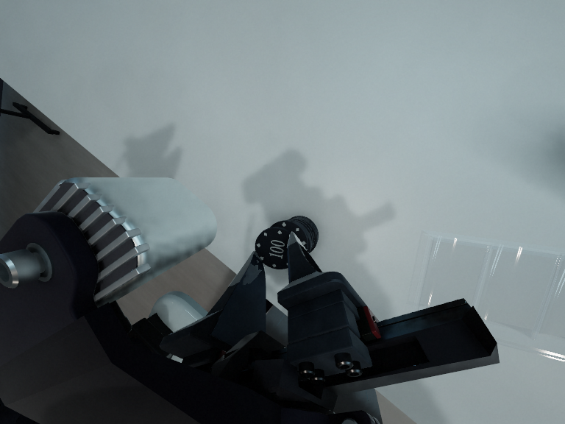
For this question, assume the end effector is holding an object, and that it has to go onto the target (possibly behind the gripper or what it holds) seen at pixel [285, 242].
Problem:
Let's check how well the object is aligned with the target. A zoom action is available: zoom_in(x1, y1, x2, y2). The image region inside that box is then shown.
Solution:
zoom_in(220, 190, 320, 290)
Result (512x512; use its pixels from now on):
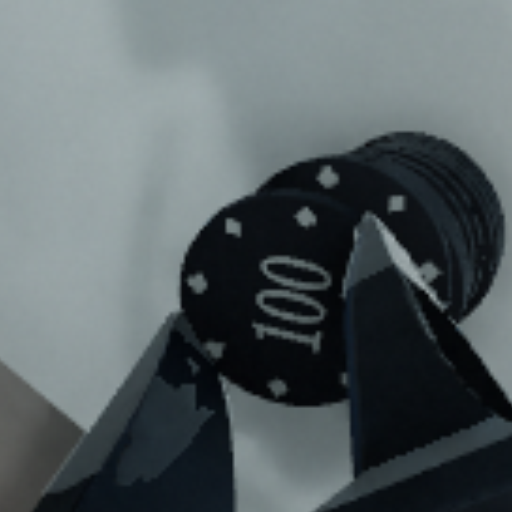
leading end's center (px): (295, 296)
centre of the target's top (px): (335, 270)
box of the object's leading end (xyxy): [184, 189, 410, 396]
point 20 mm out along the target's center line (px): (295, 309)
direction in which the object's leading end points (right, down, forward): [0.19, -0.31, 0.93]
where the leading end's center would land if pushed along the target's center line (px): (305, 287)
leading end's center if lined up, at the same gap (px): (326, 279)
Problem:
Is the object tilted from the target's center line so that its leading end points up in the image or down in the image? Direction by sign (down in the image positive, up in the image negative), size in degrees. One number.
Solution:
-9.8
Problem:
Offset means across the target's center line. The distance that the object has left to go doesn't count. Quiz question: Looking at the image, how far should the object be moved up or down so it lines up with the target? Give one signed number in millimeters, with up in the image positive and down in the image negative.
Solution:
+3 mm
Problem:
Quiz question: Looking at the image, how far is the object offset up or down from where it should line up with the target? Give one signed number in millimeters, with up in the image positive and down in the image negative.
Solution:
-3 mm
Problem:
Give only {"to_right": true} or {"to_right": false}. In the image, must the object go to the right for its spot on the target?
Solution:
{"to_right": true}
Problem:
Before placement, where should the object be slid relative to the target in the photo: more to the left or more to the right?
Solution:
It should be slid more to the right.
